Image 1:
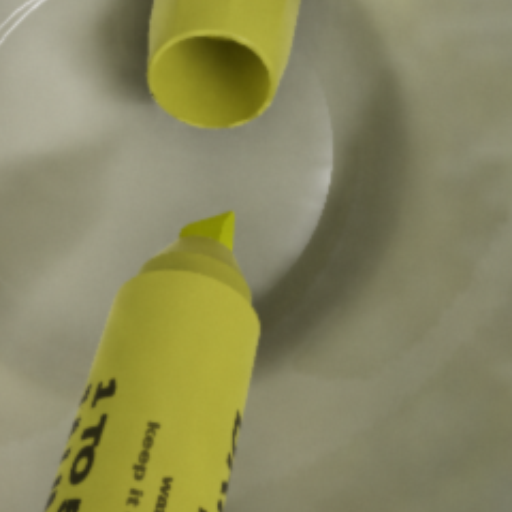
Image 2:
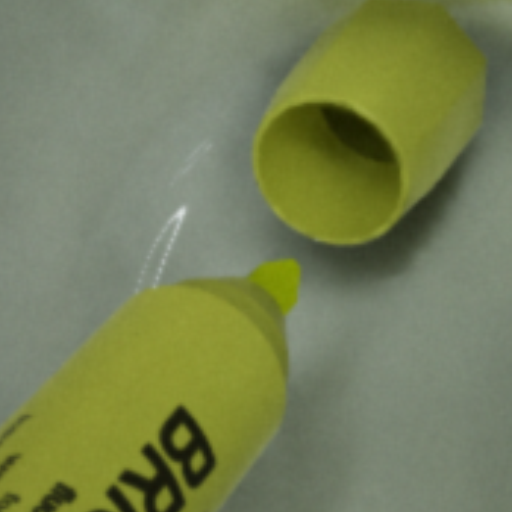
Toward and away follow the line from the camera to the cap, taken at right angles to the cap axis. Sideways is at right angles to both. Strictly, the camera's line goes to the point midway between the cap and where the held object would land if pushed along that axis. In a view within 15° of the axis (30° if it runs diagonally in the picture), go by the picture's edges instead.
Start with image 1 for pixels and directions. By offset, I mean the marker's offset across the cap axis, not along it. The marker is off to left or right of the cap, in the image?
Right
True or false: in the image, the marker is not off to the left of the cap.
True
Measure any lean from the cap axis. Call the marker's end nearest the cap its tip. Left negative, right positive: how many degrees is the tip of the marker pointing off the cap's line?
3°
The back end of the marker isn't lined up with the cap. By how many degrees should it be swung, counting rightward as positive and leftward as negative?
+3°
